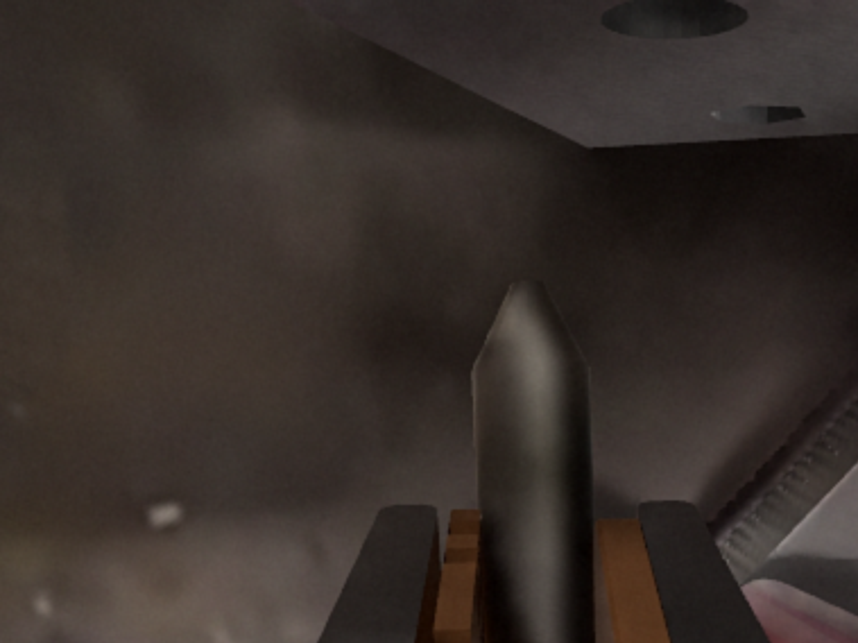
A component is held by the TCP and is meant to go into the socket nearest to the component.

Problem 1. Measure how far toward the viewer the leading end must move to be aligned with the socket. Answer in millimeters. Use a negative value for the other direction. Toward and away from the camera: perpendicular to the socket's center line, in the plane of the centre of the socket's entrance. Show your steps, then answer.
Leading end at [528, 284], socket at [673, 19]
Gap along the axis ≈ 15.8 mm
Pushed straight in, it lands at [527, 43]
Its miss has a component of 24.2 px away from the viewer
Scale that way ≈ 4.28 px/mm
Offset = 24.2 / 4.28 = 5.7 mm
Final answer: 5.7
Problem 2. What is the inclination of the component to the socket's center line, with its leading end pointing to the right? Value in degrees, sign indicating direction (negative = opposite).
-3
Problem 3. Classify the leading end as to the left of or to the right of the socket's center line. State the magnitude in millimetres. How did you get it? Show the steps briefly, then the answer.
Leading end at [528, 284], socket at [673, 19]
Gap along the axis ≈ 15.8 mm
Pushed straight in, it lands at [527, 43]
Its miss has a component of 145.4 px to the left
Scale that way ≈ 15.4 px/mm
Offset = 145.4 / 15.4 = 9.4 mm
Final answer: left, 9.4 mm
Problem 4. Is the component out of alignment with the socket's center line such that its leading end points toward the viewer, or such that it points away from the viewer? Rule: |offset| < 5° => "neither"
away
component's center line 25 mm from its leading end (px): [539, 634]
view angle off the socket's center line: 75°
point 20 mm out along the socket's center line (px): [664, 347]
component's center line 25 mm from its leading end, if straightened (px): [528, 621]
